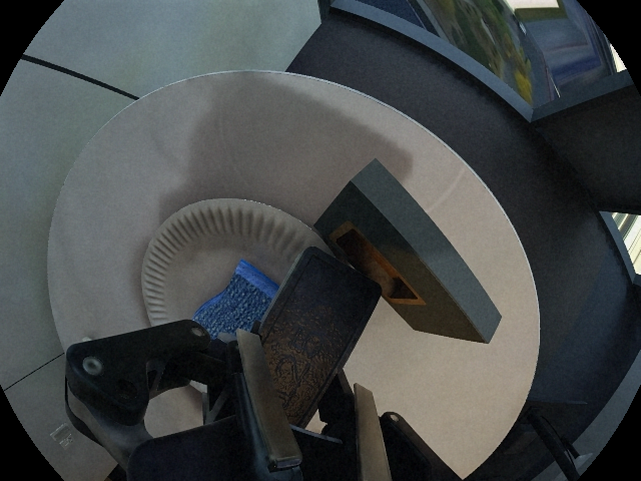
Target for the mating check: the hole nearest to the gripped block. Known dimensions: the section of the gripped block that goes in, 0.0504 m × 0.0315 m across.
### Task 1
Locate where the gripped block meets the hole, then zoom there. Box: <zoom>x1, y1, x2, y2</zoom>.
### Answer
<zoom>220, 140, 560, 480</zoom>
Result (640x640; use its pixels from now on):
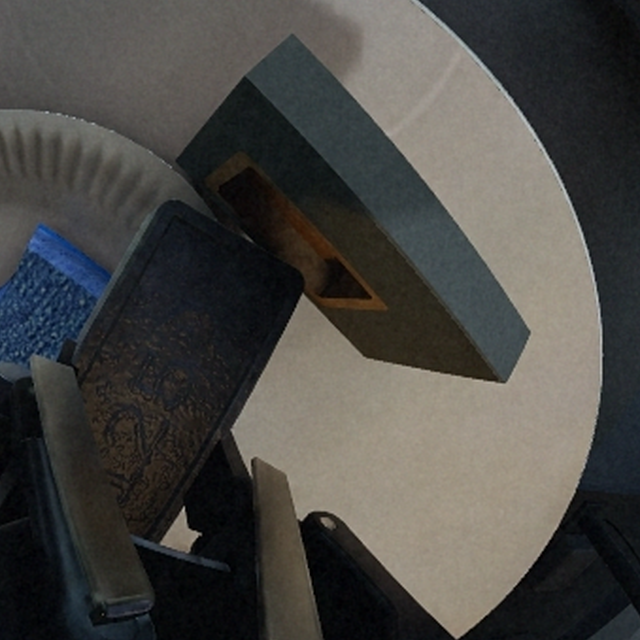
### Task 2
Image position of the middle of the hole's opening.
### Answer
(290, 241)
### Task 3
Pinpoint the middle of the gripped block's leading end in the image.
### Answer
(227, 239)
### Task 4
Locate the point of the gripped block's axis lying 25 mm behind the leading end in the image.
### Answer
(190, 308)
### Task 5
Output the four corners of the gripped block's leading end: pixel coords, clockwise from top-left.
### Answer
(157, 207), (173, 194), (308, 273), (269, 273)
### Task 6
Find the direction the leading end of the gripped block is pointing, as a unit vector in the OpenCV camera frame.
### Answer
[0.48, -0.84, 0.25]
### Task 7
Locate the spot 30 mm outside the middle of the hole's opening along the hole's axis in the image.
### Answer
(223, 317)
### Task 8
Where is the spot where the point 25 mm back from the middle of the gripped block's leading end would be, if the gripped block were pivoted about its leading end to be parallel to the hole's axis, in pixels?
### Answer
(173, 296)
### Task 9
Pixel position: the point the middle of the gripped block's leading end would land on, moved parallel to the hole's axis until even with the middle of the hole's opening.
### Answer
(244, 221)
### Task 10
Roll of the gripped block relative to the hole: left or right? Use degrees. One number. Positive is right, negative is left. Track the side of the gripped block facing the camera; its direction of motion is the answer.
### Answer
0
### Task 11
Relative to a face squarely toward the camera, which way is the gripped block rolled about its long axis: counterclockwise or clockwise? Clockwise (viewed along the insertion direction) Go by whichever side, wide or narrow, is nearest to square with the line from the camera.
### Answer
Clockwise
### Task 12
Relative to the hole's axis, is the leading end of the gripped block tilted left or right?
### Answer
Left
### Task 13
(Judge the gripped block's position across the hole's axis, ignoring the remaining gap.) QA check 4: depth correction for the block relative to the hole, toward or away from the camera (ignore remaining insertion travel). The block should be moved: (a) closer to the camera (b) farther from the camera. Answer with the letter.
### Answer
a
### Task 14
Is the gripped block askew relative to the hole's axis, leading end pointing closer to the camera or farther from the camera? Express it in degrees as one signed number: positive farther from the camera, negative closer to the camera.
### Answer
-6
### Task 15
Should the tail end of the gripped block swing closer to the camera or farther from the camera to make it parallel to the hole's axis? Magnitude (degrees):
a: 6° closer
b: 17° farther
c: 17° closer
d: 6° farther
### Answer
a
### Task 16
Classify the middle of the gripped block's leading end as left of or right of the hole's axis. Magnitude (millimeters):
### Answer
14.7 mm left
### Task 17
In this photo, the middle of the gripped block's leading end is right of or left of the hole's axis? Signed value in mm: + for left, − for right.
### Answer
14.7
